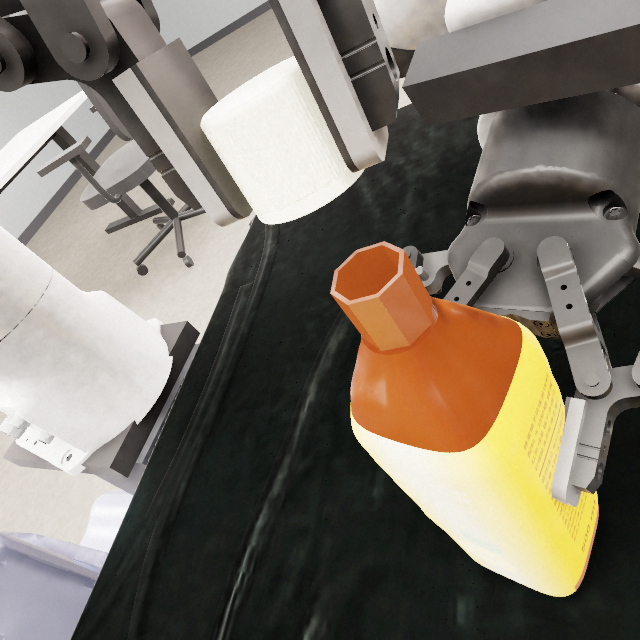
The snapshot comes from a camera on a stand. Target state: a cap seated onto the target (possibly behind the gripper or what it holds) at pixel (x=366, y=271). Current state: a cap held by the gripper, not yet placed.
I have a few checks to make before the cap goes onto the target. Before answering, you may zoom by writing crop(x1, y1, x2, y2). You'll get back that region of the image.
crop(110, 60, 460, 410)
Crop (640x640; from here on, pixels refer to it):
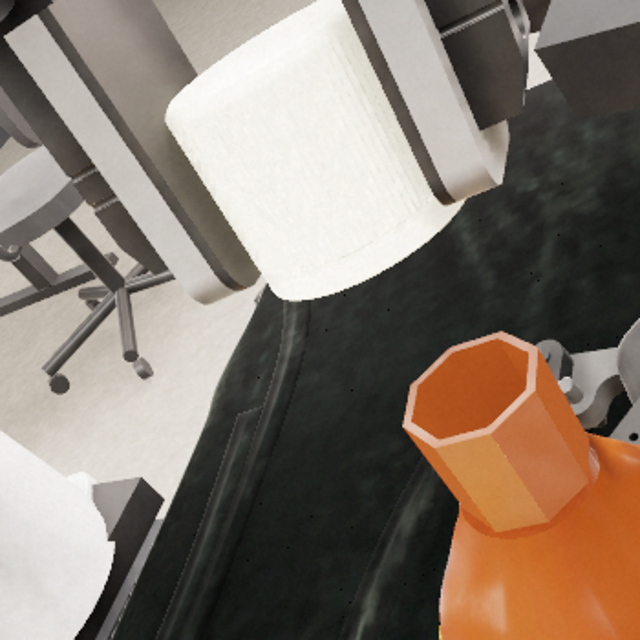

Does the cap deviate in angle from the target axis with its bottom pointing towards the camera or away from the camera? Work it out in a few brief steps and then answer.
If it were straight, the cap would be seen about 64° from end-on
It's seen about 71° from end-on
Its back end leans 71 - 64 = 7° away from the camera, so its bottom points towards the camera
So: towards

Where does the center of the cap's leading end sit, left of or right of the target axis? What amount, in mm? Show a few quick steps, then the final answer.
Bottom at (368, 233), target at (469, 387)
Gap along the axis ≈ 30.2 mm
Pushed straight on, it lands at (468, 388)
Its miss has a component of 1.7 px left
Scale that way ≈ 6.67 px/mm
Offset = 1.7 / 6.67 = 0.3 mm
So: 0.3 mm left

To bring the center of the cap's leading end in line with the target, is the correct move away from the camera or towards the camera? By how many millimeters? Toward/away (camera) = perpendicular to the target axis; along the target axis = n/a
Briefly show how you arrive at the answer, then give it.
Bottom at (368, 233), target at (469, 387)
Gap along the axis ≈ 30.2 mm
Pushed straight on, it lands at (468, 388)
Its miss has a component of 0.3 px towards the camera
Scale that way ≈ 4.0 px/mm
Offset = 0.3 / 4.0 = 0.1 mm
So: 0.1 mm away

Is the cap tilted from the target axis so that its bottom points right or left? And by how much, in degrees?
4 degrees left

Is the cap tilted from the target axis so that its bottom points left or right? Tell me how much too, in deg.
4 degrees left
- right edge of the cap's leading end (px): (465, 175)
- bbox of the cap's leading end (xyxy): [272, 170, 470, 301]
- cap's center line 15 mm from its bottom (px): (310, 128)
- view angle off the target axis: 53 degrees
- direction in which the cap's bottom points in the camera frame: [0.46, 0.71, 0.53]
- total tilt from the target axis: 8 degrees
